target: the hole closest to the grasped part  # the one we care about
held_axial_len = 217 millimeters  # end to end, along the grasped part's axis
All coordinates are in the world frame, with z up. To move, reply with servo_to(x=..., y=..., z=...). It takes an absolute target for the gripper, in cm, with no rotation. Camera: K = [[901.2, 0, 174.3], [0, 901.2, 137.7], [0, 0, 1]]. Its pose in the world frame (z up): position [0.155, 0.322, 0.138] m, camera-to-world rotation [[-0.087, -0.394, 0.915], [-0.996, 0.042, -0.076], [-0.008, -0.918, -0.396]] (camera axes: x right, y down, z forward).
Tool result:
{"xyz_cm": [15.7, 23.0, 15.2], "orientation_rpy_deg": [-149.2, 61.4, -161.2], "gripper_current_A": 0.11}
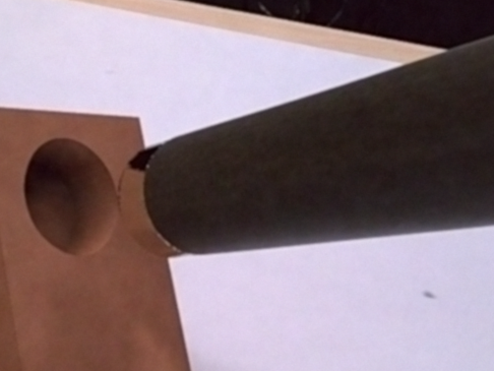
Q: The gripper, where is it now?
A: [15.7, 23.0, 15.2]
